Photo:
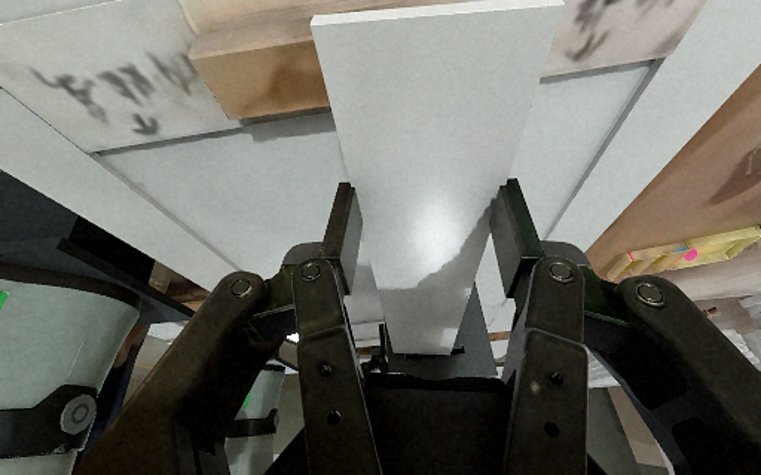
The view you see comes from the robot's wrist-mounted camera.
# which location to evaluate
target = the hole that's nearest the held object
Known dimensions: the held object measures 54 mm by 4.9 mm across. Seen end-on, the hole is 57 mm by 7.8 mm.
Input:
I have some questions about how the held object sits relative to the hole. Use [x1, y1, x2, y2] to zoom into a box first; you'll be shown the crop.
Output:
[340, 240, 490, 390]
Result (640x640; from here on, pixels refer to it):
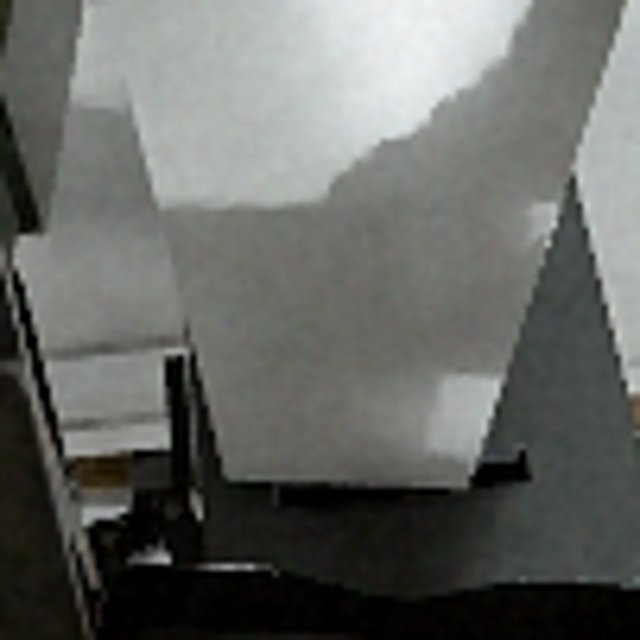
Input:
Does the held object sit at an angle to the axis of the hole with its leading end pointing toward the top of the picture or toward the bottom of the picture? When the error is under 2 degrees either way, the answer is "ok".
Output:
down
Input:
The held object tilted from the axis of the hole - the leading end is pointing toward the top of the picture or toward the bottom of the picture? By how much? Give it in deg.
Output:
down, 4 degrees
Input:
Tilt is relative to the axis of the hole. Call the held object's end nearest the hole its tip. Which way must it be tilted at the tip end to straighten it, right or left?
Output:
right
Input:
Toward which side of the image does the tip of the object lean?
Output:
Left
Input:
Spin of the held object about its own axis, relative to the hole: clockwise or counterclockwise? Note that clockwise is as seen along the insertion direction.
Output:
clockwise
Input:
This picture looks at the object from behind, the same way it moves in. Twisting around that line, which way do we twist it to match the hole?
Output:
Counterclockwise.
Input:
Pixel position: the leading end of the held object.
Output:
[346, 473]
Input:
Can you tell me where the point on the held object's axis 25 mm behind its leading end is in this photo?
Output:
[347, 442]
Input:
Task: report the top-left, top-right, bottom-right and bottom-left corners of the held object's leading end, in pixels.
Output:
[227, 458], [467, 467], [468, 489], [226, 480]
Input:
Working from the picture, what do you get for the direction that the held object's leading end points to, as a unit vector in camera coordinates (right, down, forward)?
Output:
[0.10, 0.55, 0.83]
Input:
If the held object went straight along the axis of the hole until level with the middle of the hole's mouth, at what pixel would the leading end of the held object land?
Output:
[346, 474]
